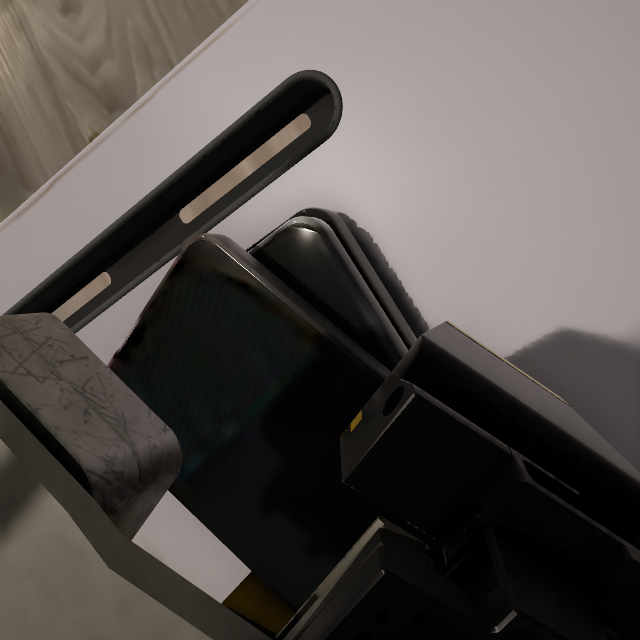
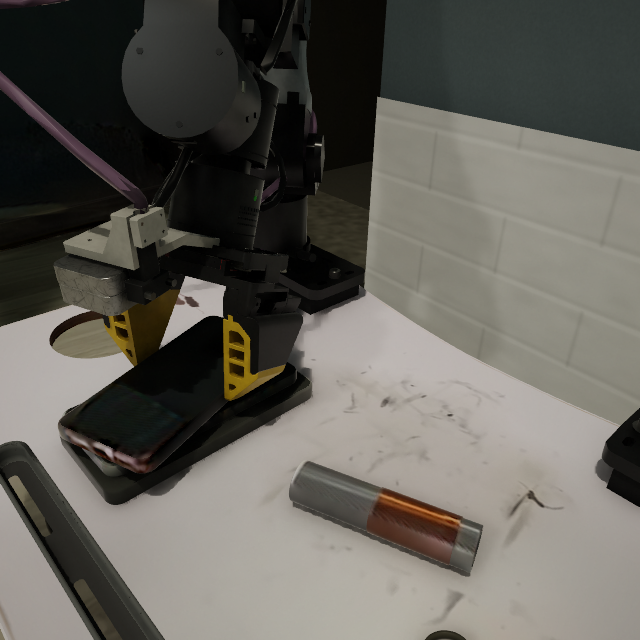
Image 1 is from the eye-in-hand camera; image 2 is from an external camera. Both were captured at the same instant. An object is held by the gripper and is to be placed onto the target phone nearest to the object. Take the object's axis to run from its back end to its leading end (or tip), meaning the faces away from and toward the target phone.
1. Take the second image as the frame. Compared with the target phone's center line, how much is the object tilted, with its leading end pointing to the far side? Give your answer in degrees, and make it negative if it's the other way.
-1
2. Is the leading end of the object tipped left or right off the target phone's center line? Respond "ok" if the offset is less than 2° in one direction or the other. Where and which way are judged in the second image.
ok
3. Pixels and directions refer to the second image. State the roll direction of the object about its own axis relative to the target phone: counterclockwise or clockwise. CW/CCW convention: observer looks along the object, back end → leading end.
Counterclockwise
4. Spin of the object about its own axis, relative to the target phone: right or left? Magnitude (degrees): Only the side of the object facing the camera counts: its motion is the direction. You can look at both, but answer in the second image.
Right, 19°
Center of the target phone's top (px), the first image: [347, 483]
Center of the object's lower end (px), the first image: [342, 485]
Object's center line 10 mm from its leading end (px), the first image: [331, 496]
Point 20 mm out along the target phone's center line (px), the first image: [323, 507]
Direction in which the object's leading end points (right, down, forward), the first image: [0.35, -0.10, 0.93]
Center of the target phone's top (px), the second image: [186, 389]
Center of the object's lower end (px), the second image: [184, 386]
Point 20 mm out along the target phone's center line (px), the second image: [183, 365]
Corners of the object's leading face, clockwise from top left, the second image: [53, 437], [210, 323], [288, 346], [146, 478]
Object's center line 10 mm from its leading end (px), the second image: [183, 374]
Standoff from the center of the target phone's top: 3.3 mm
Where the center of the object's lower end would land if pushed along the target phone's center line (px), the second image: [185, 390]
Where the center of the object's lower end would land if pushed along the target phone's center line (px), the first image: [346, 481]
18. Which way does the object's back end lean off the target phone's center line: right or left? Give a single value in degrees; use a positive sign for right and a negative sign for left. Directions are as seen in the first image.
1
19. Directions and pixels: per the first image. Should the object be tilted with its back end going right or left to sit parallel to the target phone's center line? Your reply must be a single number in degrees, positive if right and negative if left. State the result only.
-1
